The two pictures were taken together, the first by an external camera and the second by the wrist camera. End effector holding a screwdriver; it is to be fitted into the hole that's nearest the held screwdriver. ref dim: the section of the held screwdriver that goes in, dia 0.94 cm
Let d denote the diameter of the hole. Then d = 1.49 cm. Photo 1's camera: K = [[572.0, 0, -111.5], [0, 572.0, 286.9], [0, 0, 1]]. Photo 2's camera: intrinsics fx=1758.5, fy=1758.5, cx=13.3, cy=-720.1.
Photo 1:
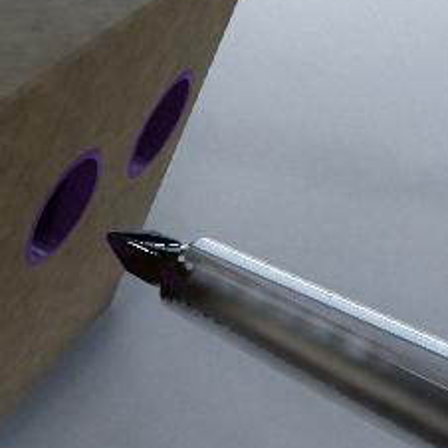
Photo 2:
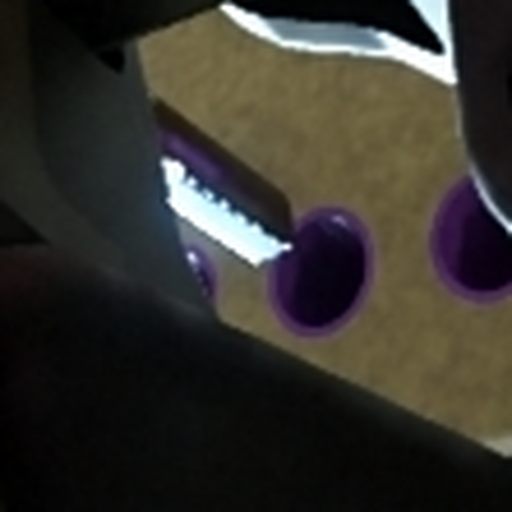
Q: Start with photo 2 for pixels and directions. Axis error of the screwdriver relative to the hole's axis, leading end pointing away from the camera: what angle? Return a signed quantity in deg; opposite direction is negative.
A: 17
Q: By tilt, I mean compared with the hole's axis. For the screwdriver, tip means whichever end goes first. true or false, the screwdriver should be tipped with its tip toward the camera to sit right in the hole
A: true
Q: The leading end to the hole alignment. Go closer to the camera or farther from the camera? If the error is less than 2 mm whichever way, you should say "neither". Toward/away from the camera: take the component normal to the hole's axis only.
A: neither
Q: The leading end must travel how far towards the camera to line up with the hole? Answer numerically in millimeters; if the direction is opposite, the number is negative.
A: 1
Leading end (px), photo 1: (108, 235)
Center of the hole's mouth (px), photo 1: (65, 209)
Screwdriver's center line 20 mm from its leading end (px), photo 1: (260, 310)
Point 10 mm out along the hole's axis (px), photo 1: (133, 245)
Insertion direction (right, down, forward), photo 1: [-0.71, -0.52, 0.47]
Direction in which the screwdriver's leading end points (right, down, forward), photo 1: [-0.53, -0.46, 0.71]
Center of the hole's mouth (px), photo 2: (320, 270)
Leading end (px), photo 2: (292, 243)
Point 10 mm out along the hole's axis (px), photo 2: (280, 236)
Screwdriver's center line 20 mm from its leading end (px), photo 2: (235, 203)
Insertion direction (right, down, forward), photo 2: [0.62, 0.68, 0.39]
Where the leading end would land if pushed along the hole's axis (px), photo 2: (318, 265)
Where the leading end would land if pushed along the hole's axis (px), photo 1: (65, 212)
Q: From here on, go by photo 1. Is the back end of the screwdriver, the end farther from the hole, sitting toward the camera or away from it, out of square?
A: Toward the camera
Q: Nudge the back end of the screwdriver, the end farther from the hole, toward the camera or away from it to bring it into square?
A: Away from it
